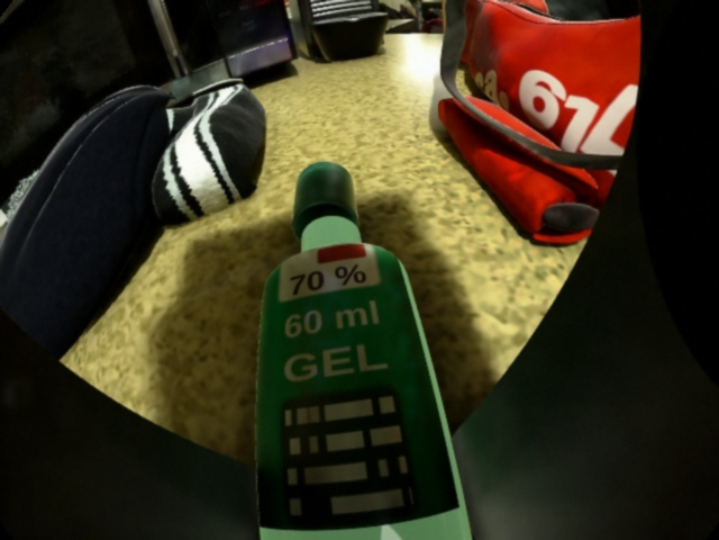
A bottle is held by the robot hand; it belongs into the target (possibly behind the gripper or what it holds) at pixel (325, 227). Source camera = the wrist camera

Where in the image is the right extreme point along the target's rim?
(355, 226)
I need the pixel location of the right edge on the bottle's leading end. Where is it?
(360, 238)
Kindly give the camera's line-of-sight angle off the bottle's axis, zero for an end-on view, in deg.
42
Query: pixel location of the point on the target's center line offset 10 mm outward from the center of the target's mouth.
(325, 249)
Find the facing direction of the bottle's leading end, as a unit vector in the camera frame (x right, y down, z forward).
[-0.12, -0.73, 0.67]
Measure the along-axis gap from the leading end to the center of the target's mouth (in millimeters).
4.8
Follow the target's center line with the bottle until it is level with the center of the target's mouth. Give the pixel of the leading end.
(330, 229)
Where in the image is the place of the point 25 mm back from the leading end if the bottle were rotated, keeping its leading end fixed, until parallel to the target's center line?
(334, 305)
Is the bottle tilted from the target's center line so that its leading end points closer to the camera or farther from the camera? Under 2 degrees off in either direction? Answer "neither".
Farther
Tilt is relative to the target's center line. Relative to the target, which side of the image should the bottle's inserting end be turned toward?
Right
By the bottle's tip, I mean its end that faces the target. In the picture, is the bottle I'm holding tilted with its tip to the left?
Yes
